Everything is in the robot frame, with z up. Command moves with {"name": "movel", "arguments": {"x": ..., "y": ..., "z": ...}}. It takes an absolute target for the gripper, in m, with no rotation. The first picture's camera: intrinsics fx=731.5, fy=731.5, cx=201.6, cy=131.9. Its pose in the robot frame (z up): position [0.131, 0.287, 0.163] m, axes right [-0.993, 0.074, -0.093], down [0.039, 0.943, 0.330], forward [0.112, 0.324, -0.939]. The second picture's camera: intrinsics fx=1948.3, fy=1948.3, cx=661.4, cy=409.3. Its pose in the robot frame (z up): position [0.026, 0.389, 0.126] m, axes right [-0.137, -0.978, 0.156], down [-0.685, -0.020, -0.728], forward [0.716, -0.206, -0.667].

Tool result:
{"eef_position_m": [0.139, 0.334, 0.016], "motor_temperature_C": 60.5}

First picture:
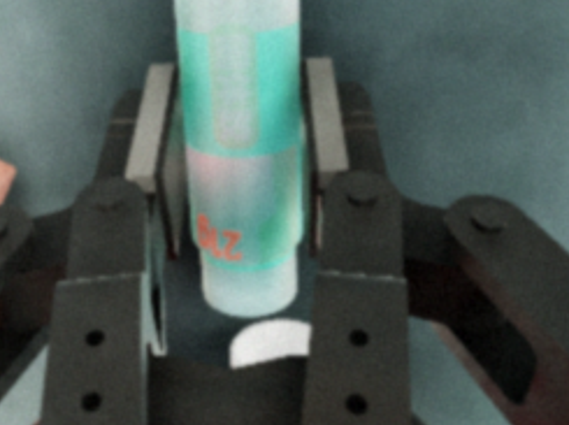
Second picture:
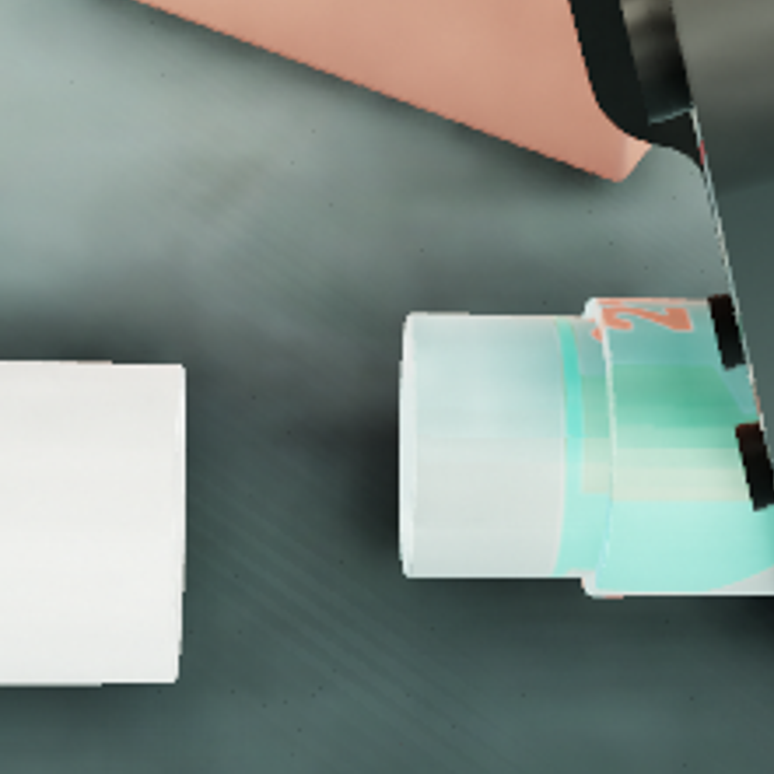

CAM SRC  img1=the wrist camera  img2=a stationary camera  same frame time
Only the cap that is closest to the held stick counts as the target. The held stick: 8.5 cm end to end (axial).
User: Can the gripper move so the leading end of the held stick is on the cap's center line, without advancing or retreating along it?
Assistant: {"name": "movel", "arguments": {"x": 0.133, "y": 0.334, "z": 0.013}}

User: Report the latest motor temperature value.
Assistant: 60.5 C
